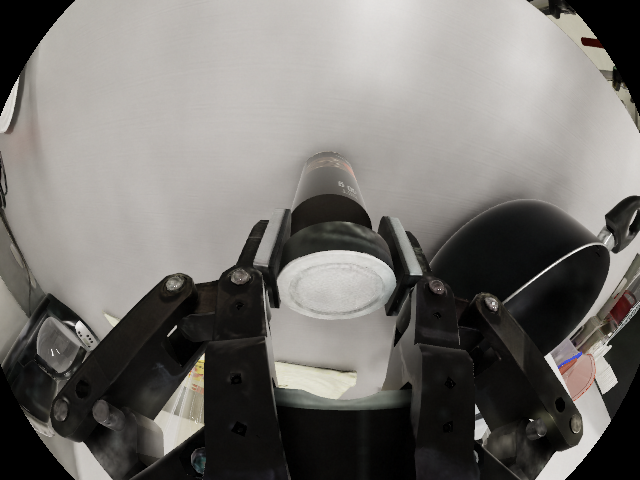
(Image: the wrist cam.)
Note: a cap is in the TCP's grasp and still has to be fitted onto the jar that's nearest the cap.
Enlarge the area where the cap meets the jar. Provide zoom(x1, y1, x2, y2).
zoom(250, 110, 470, 330)
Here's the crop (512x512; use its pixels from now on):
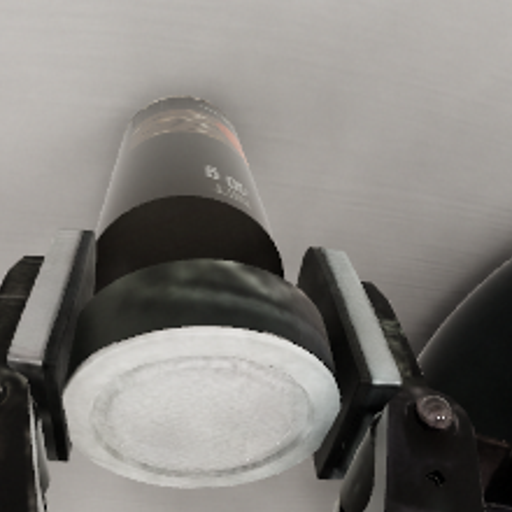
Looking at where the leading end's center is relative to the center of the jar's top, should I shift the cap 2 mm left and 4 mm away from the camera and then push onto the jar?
No. Tilt the cap's back end 11 degrees towards the camera, pivoting on its leading end. Then make that move, and push it straight on.
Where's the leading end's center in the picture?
(198, 357)
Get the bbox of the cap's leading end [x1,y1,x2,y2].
[70, 259, 326, 426]
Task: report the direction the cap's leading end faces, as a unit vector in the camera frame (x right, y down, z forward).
[0.02, -0.71, 0.71]
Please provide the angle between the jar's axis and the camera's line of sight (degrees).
32 degrees
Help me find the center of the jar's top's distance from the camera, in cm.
11.0 cm
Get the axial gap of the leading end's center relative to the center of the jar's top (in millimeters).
26 mm
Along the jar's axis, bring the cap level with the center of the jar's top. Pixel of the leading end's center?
(194, 272)
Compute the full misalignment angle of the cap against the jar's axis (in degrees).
11 degrees
